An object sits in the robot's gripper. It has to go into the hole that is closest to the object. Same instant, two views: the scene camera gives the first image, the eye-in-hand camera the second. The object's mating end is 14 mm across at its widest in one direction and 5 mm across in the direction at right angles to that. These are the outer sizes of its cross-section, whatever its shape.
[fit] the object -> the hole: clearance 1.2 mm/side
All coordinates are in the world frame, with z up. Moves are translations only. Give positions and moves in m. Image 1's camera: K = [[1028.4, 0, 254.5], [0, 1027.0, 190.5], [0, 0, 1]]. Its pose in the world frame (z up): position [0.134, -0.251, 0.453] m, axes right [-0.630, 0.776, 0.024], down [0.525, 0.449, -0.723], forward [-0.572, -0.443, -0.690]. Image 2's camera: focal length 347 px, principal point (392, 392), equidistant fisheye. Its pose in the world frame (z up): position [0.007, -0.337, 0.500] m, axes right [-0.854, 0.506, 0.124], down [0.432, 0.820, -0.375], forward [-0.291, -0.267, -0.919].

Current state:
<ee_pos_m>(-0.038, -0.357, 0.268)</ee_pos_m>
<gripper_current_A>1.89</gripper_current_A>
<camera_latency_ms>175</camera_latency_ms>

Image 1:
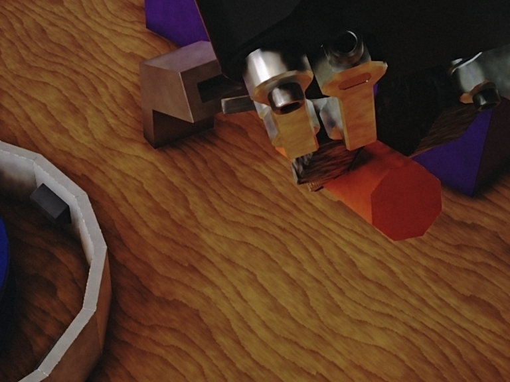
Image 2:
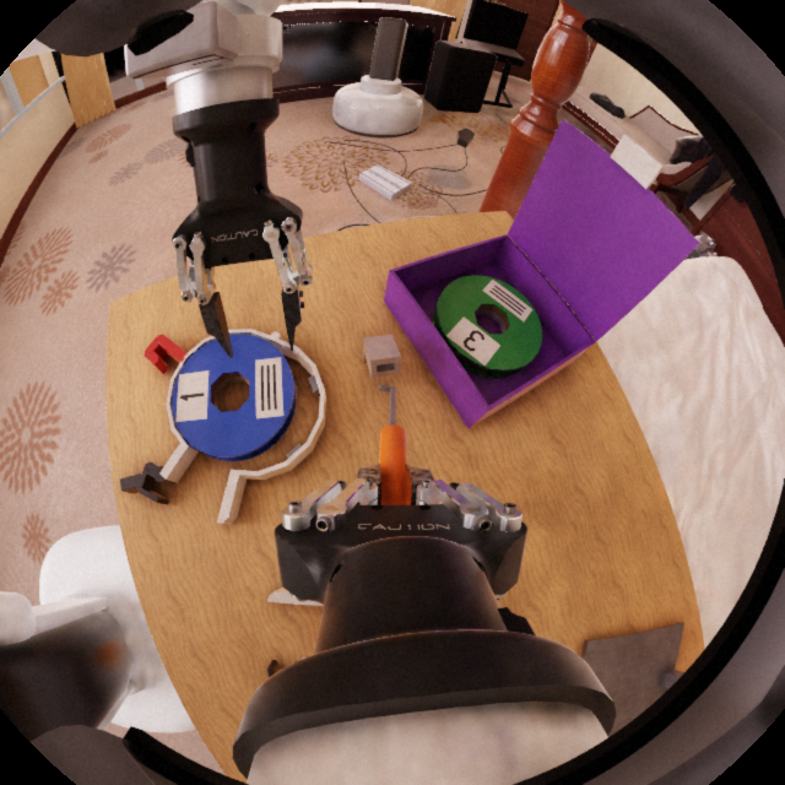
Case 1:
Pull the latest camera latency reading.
175 ms
